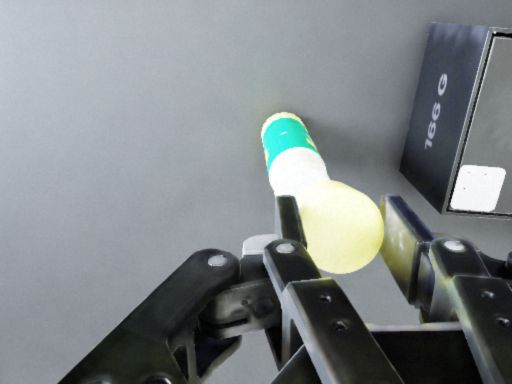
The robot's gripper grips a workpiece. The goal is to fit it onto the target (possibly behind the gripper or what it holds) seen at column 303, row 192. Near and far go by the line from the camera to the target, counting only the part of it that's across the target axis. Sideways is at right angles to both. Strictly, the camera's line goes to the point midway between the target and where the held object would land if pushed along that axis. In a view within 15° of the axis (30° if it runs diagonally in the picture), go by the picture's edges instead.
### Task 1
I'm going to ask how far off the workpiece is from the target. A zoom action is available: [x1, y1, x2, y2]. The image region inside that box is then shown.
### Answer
[240, 120, 430, 310]
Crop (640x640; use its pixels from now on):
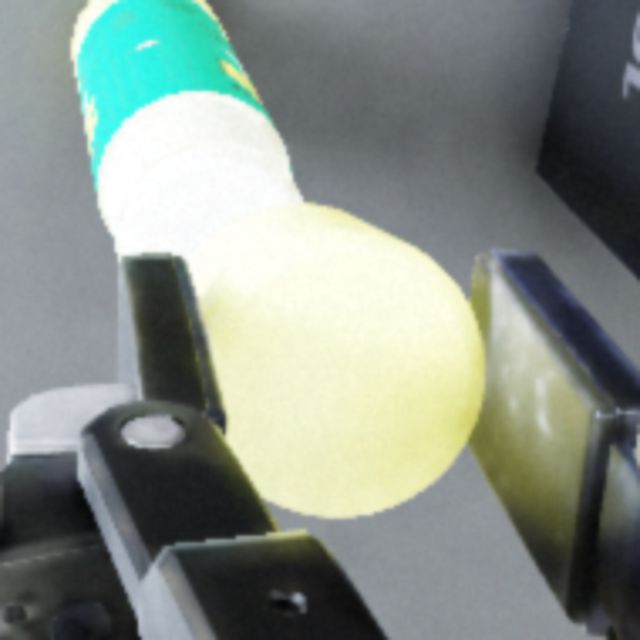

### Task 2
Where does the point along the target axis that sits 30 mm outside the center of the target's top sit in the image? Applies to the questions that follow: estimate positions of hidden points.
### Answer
(246, 336)

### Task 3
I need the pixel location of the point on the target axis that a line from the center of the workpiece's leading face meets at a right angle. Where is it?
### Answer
(245, 332)

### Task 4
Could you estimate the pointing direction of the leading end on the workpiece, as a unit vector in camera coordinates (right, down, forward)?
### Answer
[-0.02, -0.11, 0.99]

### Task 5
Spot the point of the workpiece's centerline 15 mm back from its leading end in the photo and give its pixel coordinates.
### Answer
(317, 352)

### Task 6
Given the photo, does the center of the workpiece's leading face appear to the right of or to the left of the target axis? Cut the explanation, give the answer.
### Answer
Right

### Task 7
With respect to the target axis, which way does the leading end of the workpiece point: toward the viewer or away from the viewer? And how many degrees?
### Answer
14 degrees away

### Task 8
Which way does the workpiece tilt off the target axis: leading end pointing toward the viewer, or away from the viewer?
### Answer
Away

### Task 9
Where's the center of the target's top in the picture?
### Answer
(215, 245)

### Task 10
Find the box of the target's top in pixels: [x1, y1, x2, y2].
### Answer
[124, 159, 305, 327]

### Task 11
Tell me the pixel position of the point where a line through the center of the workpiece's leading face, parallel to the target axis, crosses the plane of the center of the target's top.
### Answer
(257, 242)

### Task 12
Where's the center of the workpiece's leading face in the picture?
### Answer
(294, 329)

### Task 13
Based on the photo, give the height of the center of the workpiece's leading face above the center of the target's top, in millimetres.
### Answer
28.9

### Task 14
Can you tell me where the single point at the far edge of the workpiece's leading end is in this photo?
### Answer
(340, 444)
